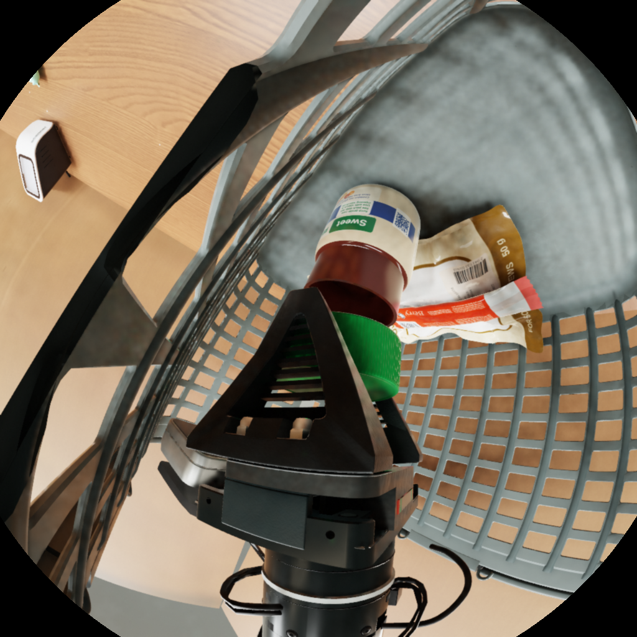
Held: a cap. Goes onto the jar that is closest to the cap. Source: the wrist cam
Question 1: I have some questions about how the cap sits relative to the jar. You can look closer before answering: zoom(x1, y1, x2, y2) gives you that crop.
zoom(230, 200, 430, 400)
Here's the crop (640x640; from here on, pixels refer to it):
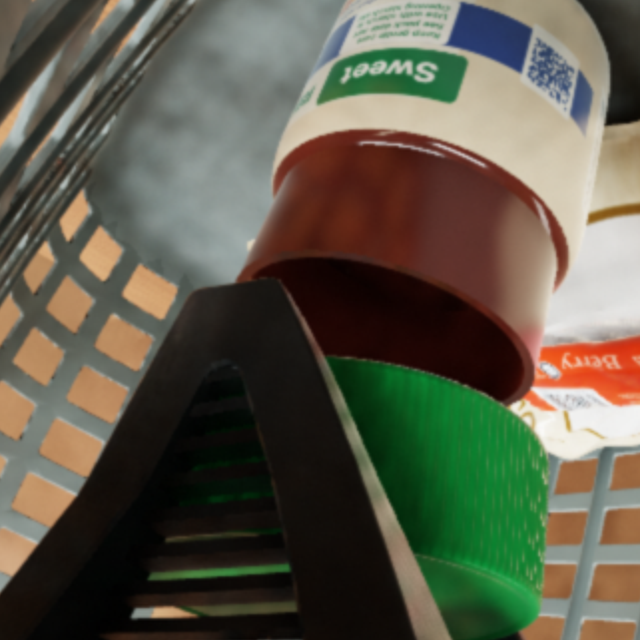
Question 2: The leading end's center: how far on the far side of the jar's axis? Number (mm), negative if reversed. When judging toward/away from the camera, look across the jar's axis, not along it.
-8.0
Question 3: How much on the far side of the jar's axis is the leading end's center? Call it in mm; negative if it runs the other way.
-8.0
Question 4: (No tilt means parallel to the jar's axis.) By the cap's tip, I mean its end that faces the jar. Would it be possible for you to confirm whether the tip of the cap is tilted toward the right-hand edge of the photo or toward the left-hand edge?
It is tilted toward the left-hand edge.
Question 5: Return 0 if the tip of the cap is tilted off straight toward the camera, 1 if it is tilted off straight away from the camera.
1
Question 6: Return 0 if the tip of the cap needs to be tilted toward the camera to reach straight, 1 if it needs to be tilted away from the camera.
0
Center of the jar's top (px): (380, 344)
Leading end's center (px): (343, 461)
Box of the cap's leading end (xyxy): [142, 353, 548, 531]
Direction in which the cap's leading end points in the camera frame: [0.14, -0.86, 0.48]
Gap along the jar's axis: 26.1 mm
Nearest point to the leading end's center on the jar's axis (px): (334, 471)
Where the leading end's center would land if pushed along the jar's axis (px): (390, 327)
